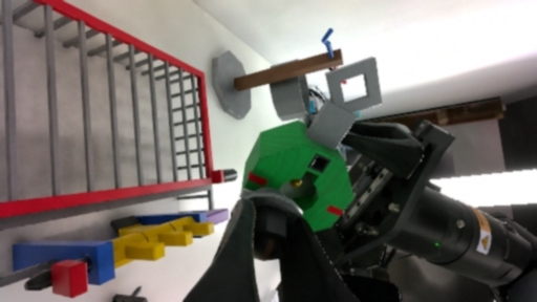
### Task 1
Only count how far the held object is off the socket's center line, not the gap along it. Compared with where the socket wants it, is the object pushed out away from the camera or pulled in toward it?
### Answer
Pulled in

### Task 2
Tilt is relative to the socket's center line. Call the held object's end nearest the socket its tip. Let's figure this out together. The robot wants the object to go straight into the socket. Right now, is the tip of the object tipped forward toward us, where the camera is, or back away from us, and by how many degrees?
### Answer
Forward toward us, 10 degrees.

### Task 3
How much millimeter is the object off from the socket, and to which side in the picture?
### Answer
18.7 mm to the left

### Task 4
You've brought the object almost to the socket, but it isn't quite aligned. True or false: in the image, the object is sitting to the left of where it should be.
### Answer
True

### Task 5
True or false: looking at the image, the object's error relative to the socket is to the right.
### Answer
False

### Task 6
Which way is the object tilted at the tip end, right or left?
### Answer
Right

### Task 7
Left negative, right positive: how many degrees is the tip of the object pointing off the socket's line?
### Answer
4°
